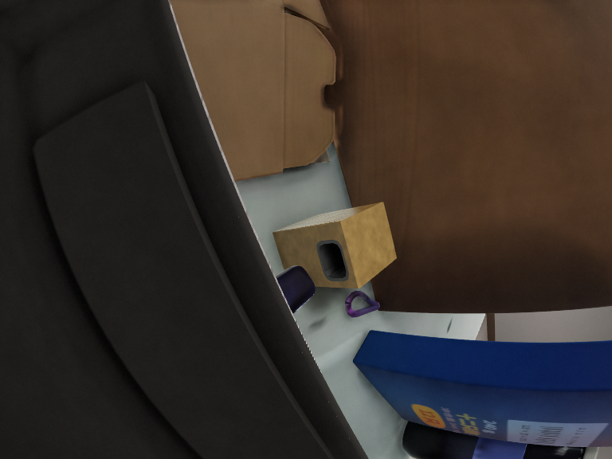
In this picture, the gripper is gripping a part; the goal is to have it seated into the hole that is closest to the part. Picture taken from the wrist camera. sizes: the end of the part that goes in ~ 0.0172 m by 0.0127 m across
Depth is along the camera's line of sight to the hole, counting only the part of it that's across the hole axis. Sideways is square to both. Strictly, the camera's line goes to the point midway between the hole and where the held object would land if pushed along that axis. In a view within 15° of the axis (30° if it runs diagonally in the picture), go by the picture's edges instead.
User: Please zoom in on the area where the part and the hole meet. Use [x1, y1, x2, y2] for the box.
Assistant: [280, 210, 390, 320]
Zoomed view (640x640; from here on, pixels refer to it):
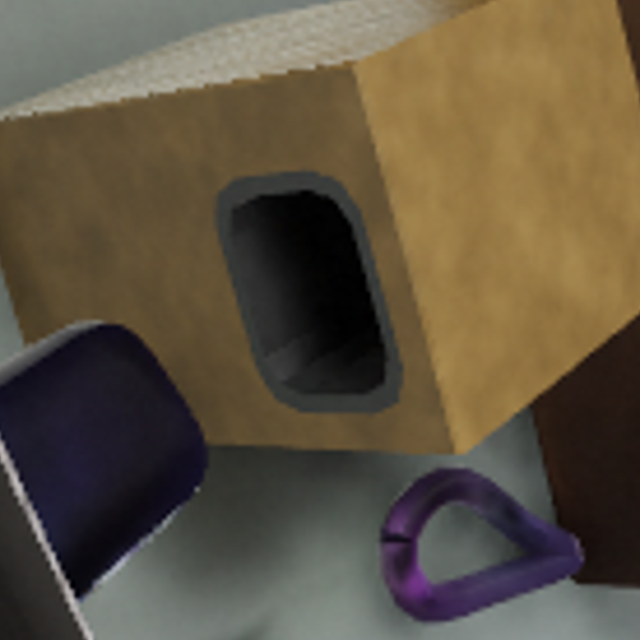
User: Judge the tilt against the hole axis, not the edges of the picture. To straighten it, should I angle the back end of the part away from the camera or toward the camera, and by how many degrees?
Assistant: Away from the camera, 4 degrees
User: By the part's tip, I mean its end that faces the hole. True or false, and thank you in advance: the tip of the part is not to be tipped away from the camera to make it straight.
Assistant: True
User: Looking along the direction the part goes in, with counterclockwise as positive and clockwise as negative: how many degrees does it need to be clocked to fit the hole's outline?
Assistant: -18°
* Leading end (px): [138, 397]
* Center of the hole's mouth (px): [306, 295]
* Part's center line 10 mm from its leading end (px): [60, 461]
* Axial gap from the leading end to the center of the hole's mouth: 21.7 mm
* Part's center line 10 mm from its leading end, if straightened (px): [46, 449]
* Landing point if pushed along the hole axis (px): [309, 297]
